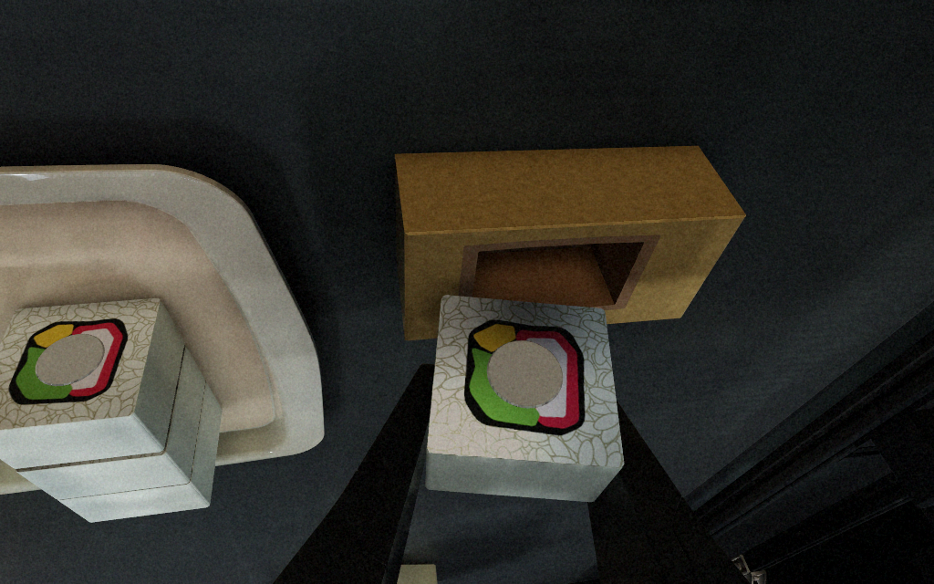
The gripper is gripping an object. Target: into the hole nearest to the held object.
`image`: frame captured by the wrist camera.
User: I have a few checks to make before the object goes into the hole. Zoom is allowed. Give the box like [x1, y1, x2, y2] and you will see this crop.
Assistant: [260, 114, 730, 584]
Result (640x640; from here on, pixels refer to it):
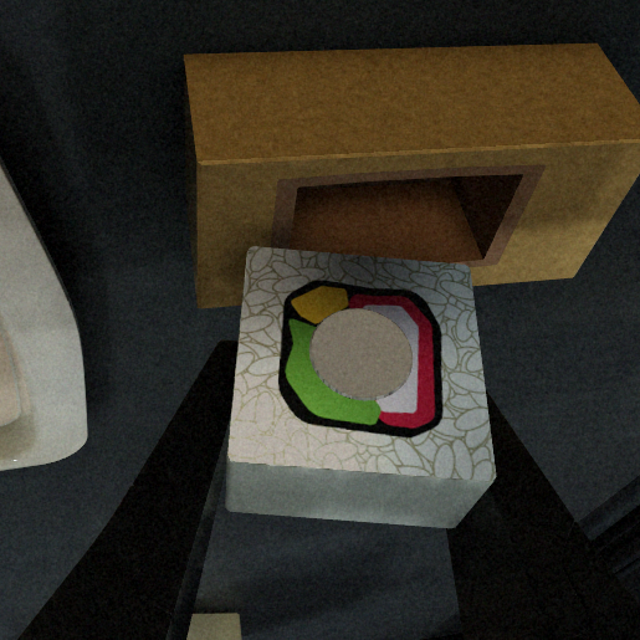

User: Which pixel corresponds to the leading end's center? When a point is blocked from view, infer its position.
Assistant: (350, 290)

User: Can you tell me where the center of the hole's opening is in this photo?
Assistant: (399, 226)

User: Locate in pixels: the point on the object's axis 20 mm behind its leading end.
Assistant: (350, 391)

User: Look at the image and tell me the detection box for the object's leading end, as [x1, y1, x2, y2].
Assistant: [243, 245, 470, 329]

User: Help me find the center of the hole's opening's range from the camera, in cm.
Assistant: 14.1 cm

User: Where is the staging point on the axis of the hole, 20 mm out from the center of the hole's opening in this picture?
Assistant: (429, 316)

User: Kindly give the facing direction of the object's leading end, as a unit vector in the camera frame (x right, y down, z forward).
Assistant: [0.05, -0.79, 0.61]

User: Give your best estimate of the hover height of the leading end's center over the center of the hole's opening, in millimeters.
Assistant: 10.3

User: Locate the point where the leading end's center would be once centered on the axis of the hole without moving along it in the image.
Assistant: (414, 270)

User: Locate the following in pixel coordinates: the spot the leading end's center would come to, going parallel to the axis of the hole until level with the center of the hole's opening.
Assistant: (338, 245)

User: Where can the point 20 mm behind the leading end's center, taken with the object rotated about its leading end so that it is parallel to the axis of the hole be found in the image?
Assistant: (376, 389)

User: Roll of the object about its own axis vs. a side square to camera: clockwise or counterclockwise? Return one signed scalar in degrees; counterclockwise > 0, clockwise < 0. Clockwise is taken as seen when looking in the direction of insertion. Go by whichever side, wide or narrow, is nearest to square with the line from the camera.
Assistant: -8.6

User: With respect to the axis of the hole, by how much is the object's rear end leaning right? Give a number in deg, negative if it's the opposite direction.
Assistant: -11.9

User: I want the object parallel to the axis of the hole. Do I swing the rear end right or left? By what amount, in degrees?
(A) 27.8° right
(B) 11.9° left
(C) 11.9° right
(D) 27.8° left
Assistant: C

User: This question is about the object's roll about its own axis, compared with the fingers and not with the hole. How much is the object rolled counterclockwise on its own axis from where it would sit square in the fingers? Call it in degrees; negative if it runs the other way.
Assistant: 0.5

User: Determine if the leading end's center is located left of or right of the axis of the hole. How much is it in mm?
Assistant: 11.8 mm left

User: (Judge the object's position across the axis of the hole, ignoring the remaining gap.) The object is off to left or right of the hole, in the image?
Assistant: Left

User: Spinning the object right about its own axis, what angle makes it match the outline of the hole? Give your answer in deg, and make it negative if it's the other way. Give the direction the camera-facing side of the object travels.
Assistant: 0.7

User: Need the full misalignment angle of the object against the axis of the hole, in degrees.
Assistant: 12.1
